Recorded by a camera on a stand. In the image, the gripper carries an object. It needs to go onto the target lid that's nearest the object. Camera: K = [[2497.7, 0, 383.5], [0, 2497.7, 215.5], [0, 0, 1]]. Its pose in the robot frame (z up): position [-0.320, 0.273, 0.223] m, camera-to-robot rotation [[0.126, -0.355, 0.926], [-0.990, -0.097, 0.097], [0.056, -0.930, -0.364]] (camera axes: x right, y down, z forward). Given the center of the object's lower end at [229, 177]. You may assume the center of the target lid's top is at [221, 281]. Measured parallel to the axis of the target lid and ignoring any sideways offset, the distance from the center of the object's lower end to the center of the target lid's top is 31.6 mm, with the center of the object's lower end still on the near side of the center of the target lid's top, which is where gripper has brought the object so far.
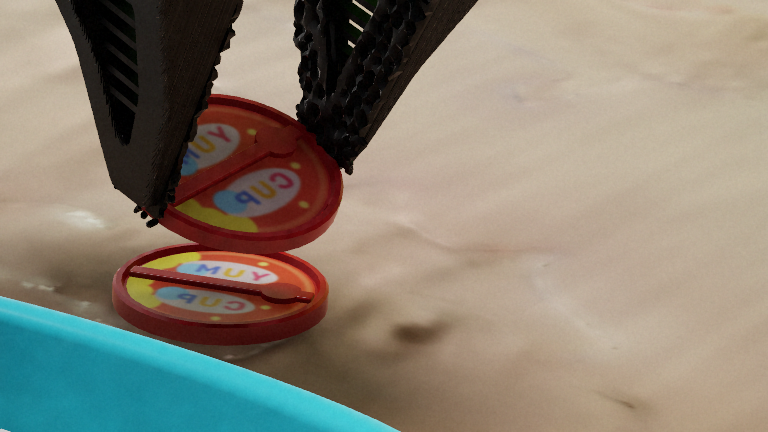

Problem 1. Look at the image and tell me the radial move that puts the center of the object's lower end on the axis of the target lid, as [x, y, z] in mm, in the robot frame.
[15.4, 3.8, 0.0]

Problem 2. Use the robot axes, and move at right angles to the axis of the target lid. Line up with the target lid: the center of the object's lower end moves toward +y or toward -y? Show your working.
Move to the right ≈ -1.1 mm, along [0.17, -0.99, 0.00]
Move further from the camera ≈ 15.8 mm, along [0.99, 0.17, 0.00]
y: -1.1 × -0.99 + 15.8 × 0.17 = 3.8 mm
=> +y

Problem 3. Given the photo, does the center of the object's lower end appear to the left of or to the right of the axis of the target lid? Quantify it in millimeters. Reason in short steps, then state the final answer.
Leading end at [229, 177], target lid at [221, 281]
Gap along the axis ≈ 31.6 mm
Pushed straight on, it lands at [225, 309]
Its miss has a component of 4.8 px to the right
Scale that way ≈ 4.39 px/mm
Offset = 4.8 / 4.39 = 1.1 mm
=> 1.1 mm right

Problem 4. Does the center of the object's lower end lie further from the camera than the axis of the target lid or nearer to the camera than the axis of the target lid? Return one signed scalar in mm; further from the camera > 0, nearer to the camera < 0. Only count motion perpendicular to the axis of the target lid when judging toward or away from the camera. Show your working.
Leading end at [229, 177], target lid at [221, 281]
Gap along the axis ≈ 31.6 mm
Pushed straight on, it lands at [225, 309]
Its miss has a component of 27.4 px nearer to the camera
Scale that way ≈ 1.74 px/mm
Offset = 27.4 / 1.74 = 15.7 mm
=> -15.7

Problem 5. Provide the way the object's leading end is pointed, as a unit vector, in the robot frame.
[0.27, 0.24, -0.93]

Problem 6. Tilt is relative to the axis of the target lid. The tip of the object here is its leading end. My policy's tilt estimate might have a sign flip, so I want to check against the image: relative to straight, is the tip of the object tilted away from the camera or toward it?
The tip is tilted away from the camera.

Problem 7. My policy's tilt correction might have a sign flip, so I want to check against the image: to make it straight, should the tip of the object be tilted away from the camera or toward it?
The tip should be tilted toward the camera.

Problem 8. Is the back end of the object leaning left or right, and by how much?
Right, 11°

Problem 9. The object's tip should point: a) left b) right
b

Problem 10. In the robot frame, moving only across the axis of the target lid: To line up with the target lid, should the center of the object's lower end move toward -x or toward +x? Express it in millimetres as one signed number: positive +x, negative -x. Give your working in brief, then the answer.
Move to the right ≈ -1.1 mm, along [0.17, -0.99, 0.00]
Move further from the camera ≈ 15.8 mm, along [0.99, 0.17, 0.00]
x: -1.1 × 0.17 + 15.8 × 0.99 = 15.5 mm
=> 15.5
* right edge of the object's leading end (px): [339, 198]
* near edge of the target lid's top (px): [219, 325]
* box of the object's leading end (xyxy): [118, 106, 338, 254]
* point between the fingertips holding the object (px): [233, 180]
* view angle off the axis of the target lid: 67°
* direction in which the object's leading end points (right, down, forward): [-0.26, 0.75, 0.61]
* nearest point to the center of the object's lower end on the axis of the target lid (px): [225, 153]
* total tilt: 21°
